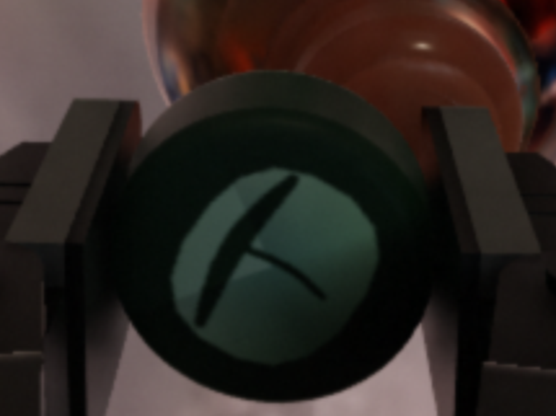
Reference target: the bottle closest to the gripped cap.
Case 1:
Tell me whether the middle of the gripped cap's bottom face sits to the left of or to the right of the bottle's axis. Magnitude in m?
0.0142 m left
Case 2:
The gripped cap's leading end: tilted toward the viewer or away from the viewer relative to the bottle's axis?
away
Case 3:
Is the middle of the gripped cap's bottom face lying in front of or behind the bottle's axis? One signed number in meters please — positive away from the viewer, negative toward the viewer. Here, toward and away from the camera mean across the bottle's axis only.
0.0018
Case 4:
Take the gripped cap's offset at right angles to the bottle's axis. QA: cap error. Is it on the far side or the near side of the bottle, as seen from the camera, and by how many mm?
Far side, 1.8 mm
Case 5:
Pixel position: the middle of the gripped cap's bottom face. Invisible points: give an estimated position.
[278, 203]
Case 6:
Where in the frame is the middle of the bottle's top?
[409, 147]
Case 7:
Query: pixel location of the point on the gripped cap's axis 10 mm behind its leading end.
[276, 244]
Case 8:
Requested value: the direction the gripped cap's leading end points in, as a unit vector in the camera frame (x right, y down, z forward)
[0.01, -0.20, 0.98]
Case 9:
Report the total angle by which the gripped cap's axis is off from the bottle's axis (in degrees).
3.6
